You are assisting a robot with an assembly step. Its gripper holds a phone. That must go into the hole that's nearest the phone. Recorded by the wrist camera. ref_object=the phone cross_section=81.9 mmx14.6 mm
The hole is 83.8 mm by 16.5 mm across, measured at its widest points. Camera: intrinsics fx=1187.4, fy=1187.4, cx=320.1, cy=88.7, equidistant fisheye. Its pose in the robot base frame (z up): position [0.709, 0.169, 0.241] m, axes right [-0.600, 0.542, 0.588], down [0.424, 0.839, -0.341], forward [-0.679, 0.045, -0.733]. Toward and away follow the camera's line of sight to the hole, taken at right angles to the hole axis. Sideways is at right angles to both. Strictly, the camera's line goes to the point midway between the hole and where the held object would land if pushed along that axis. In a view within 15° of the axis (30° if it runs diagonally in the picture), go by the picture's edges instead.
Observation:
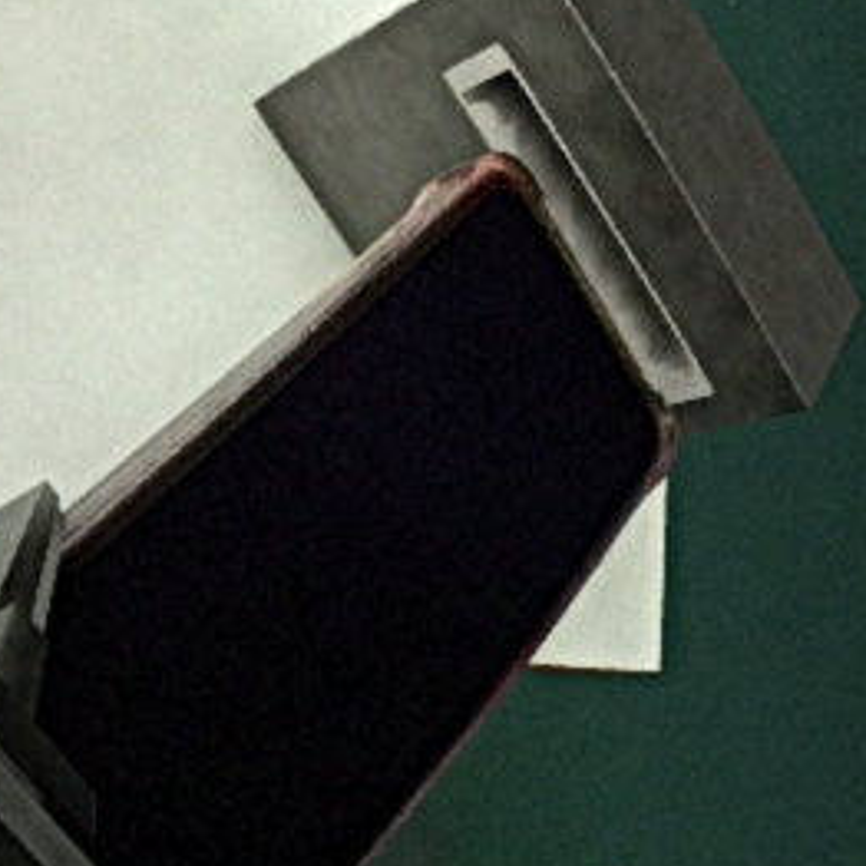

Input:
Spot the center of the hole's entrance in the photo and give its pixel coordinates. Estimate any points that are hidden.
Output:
(583, 236)
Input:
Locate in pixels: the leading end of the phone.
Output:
(581, 299)
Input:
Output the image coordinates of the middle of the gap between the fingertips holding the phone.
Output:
(183, 724)
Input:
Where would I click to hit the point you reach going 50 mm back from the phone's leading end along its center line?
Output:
(460, 442)
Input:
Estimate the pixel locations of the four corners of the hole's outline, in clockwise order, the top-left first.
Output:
(460, 93), (510, 67), (699, 374), (645, 388)
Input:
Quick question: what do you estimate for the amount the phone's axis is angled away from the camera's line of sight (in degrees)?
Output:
45°
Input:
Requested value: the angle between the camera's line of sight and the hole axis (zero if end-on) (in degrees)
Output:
43°
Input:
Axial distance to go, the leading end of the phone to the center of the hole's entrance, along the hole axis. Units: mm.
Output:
13.8 mm
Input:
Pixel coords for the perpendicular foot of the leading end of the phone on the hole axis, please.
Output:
(555, 269)
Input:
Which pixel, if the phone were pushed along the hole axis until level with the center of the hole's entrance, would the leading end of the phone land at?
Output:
(608, 266)
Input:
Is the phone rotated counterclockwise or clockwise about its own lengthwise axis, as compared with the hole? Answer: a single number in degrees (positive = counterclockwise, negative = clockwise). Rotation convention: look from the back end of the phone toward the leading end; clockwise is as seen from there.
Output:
-1
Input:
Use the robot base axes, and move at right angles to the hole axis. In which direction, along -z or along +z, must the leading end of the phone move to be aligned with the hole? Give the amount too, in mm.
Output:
-z, 1.8 mm
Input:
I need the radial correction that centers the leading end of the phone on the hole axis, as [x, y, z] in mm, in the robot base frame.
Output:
[0.0, -8.8, -1.8]
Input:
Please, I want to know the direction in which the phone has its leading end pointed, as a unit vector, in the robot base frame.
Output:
[-1.00, 0.00, 0.01]
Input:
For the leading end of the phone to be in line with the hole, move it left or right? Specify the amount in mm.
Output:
left, 8.7 mm
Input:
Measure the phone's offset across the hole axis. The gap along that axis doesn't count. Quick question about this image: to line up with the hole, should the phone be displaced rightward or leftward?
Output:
It should be displaced leftward.
